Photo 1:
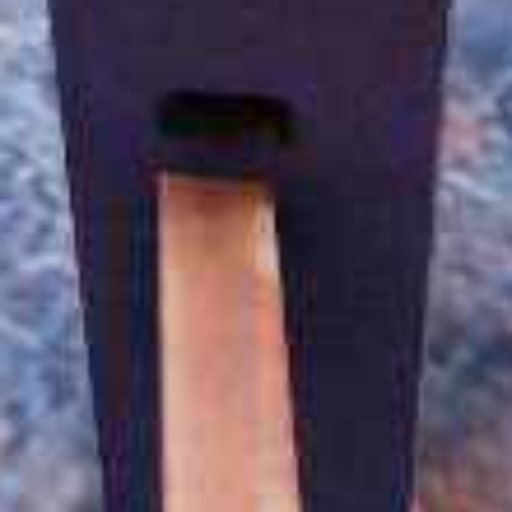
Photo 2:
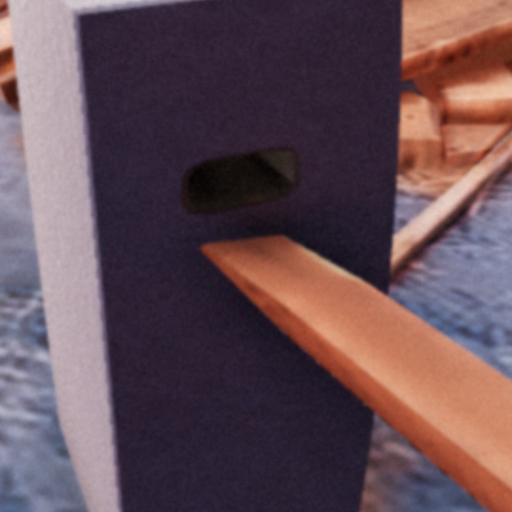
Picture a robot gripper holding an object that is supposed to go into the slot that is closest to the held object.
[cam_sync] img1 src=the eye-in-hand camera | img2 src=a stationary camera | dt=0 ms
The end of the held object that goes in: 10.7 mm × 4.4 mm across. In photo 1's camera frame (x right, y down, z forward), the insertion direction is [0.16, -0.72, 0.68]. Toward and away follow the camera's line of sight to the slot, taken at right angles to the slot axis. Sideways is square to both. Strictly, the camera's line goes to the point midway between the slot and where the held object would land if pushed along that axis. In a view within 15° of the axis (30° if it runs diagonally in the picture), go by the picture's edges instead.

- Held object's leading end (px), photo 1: (214, 181)
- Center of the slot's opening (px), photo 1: (224, 118)
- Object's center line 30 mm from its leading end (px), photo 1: (223, 437)
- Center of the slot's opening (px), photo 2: (242, 180)
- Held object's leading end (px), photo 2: (243, 242)
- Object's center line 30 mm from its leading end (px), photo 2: (449, 407)
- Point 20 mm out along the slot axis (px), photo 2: (338, 270)
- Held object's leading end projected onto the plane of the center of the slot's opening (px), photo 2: (236, 234)
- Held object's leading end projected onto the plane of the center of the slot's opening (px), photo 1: (218, 167)

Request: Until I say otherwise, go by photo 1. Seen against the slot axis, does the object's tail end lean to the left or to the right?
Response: Right

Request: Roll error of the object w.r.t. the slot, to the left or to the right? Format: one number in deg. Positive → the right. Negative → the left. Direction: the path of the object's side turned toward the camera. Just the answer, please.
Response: 11.9

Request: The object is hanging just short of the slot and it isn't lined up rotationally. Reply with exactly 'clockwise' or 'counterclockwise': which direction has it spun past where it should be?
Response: clockwise

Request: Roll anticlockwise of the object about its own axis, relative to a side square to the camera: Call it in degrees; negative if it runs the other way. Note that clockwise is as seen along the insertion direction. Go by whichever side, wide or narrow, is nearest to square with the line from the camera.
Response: -11.5

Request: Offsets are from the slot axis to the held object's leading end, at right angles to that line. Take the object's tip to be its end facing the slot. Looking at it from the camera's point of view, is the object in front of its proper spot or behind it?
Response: behind

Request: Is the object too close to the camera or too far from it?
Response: Too far

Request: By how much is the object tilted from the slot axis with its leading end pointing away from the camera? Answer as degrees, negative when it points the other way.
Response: -1.1

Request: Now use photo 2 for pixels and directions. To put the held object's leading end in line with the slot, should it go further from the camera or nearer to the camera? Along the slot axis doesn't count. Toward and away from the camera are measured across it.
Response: Nearer

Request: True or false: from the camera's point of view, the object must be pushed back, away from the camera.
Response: False
